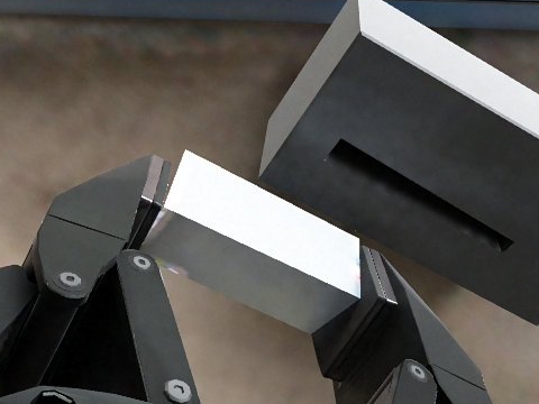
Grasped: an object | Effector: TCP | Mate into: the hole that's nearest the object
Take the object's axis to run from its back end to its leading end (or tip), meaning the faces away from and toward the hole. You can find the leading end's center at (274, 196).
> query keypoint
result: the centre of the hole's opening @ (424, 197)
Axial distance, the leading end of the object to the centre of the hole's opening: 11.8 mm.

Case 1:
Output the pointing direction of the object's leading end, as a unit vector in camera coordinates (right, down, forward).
[0.15, -0.66, 0.73]

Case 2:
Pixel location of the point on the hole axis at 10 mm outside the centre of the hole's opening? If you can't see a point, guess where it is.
(429, 221)

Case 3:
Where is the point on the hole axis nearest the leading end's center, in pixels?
(430, 225)

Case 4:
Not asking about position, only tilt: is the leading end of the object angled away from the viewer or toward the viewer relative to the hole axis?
Toward

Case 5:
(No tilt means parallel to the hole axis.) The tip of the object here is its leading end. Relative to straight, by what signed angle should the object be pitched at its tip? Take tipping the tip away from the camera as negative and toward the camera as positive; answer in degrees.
-9°

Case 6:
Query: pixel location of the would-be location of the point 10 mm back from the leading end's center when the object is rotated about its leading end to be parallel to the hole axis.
(271, 221)

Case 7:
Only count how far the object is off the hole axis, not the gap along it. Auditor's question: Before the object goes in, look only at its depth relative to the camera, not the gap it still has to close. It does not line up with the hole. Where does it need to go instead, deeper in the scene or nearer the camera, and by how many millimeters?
Deeper in the scene, 9.4 mm

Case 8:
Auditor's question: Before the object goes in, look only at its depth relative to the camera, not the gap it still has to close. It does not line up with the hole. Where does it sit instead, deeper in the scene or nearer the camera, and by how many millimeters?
Nearer the camera, 9.4 mm

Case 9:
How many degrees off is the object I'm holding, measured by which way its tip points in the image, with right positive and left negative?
3°

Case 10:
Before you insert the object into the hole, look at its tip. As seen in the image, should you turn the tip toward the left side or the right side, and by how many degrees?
The left side, 3 degrees

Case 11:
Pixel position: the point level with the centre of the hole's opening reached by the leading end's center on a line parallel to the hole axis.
(278, 170)
